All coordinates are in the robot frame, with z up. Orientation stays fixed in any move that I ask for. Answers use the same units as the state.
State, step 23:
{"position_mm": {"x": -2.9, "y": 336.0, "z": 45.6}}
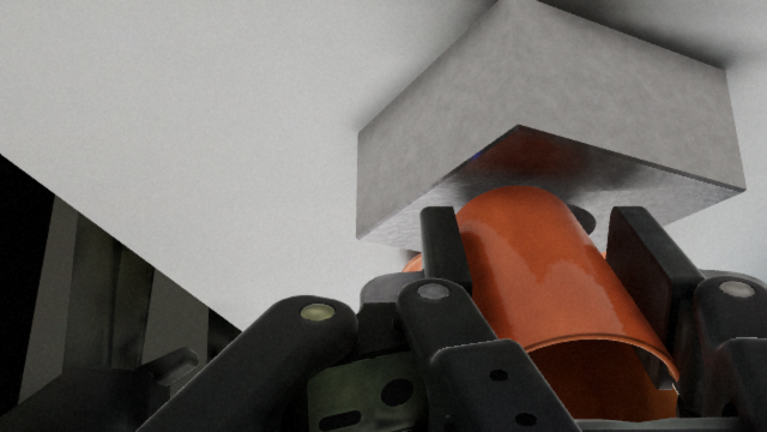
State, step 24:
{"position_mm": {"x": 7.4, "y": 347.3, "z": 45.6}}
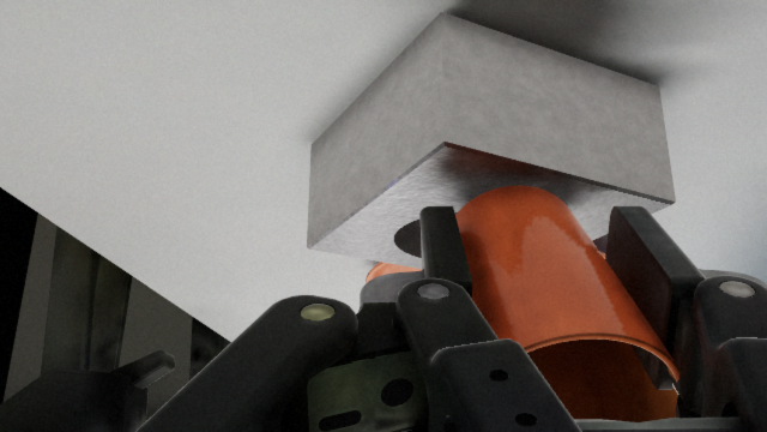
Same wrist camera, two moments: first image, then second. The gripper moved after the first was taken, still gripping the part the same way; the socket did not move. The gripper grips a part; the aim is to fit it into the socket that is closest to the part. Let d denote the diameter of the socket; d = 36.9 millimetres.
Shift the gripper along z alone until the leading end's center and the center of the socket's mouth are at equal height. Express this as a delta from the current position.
{"x": 0.0, "y": 0.0, "z": -9.2}

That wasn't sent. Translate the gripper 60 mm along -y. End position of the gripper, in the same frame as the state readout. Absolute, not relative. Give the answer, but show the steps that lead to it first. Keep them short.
Now at {"x": 7.4, "y": 347.3, "z": 45.6}
Move by {"x": 0.0, "y": -60.0, "z": 0.0}
x: 7.4 + 0.0 = 7.4
y: 347.3 - 60.0 = 287.3
z: 45.6 + 0.0 = 45.6
So: {"x": 7.4, "y": 287.3, "z": 45.6}

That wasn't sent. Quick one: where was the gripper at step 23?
{"x": -2.9, "y": 336.0, "z": 45.6}
